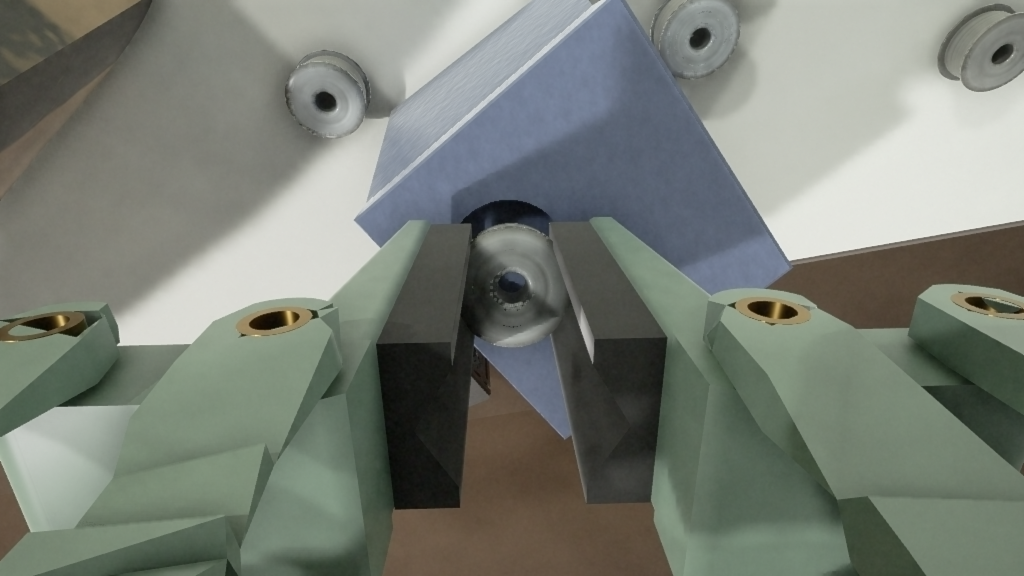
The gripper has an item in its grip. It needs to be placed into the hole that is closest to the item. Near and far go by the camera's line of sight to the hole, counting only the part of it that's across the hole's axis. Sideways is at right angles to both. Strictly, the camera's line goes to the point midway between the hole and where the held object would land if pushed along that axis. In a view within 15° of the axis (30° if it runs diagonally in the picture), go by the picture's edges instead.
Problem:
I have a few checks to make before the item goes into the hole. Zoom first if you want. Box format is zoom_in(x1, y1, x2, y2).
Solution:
zoom_in(370, 80, 630, 340)
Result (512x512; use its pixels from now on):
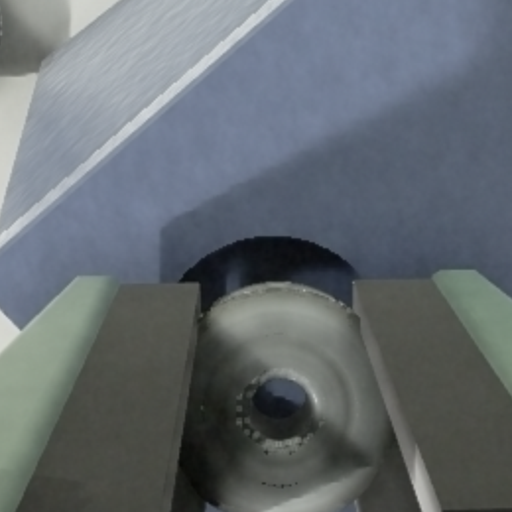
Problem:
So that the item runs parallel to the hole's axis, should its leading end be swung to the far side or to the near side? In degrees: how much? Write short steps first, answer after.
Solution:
Leading end at (278, 390)
10 mm back along its center line: (279, 407)
If it were straight, that would be at (291, 424)
The difference has a component of 19.3 px to the near side
At about 10.12 px/mm, that's 19.3 / 10.12 = 1.9 mm
Its tail end leans asin(1.9 / 10) = 11° that way, so its leading end points to the far side
=> 11° to the near side
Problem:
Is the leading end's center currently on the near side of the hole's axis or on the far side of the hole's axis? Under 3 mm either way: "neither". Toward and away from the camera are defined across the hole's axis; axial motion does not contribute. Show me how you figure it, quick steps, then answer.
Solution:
Leading end at (278, 390), hole at (271, 352)
Gap along the axis ≈ 7.1 mm
Pushed straight in, it lands at (270, 369)
Its miss has a component of 15.6 px to the far side
Scale that way ≈ 8.87 px/mm
Offset = 15.6 / 8.87 = 1.8 mm
=> neither
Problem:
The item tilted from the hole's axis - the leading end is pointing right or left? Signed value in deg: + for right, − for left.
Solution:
2
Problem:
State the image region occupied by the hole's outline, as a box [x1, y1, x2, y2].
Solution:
[152, 235, 385, 461]
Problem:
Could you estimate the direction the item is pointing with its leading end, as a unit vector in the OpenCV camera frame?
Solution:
[-0.02, -0.17, 0.98]
